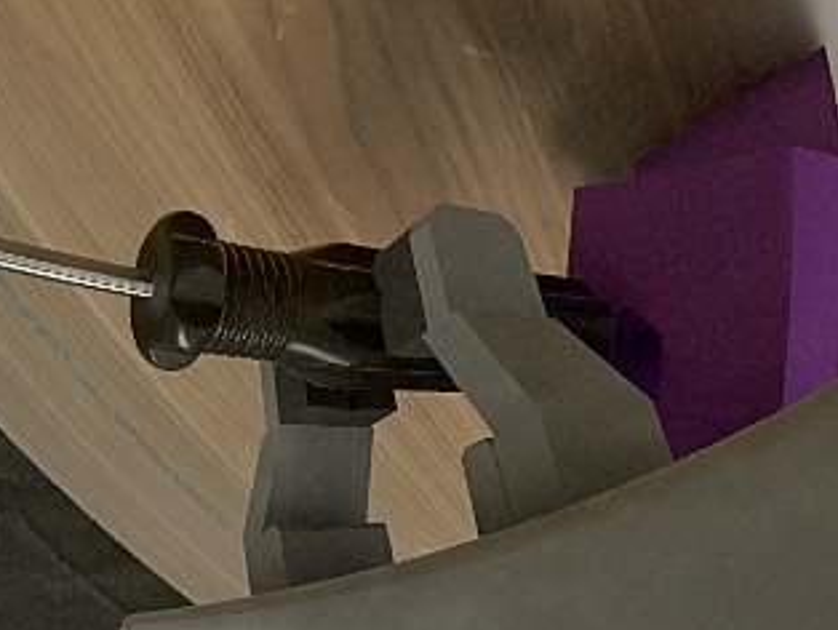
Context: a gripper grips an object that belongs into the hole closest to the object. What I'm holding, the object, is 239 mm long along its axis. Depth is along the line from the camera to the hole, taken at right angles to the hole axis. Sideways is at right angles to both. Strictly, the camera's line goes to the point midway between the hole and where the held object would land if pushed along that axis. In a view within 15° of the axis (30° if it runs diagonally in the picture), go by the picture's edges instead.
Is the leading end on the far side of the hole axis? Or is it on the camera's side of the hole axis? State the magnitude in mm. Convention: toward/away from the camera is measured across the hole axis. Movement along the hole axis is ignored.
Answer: 10.0 mm to the far side
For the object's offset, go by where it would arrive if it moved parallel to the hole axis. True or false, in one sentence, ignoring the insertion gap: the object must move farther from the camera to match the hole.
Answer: False, it must not move farther from the camera.
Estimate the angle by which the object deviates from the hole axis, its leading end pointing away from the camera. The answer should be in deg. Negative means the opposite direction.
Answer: +13
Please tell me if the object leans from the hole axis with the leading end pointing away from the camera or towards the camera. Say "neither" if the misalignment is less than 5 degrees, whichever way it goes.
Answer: away
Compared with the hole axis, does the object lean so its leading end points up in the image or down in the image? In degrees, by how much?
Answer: 0 degrees
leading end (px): (581, 335)
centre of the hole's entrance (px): (622, 367)
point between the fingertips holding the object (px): (373, 280)
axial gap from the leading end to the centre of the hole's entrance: 2.7 mm
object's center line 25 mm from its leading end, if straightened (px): (473, 328)
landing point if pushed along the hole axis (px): (592, 335)
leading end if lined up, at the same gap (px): (611, 367)
